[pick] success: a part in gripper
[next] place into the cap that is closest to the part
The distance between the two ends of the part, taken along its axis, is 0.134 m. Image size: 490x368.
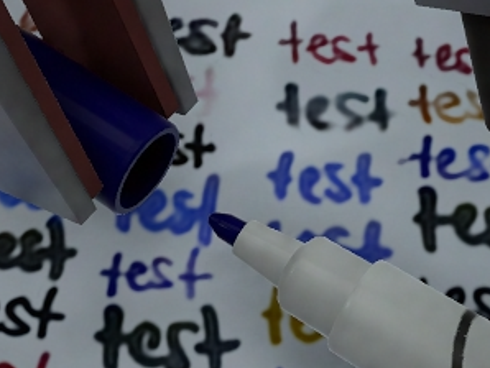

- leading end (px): [208, 215]
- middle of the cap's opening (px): [148, 171]
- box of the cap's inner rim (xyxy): [119, 133, 175, 208]
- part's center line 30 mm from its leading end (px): [372, 314]
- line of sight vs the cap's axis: 70.2 deg
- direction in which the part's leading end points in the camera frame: [-0.80, -0.49, 0.35]
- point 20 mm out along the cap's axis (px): [254, 243]
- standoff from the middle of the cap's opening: 9.2 mm
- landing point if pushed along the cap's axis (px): [162, 184]
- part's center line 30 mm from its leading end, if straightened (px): [368, 324]
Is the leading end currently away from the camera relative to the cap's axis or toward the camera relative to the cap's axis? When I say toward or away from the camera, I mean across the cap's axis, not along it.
away
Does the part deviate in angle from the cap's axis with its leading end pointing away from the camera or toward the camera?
away
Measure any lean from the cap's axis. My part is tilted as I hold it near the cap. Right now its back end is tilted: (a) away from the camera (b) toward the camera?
b
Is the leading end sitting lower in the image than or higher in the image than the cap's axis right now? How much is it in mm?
lower, 0.5 mm
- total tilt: 3.7 deg
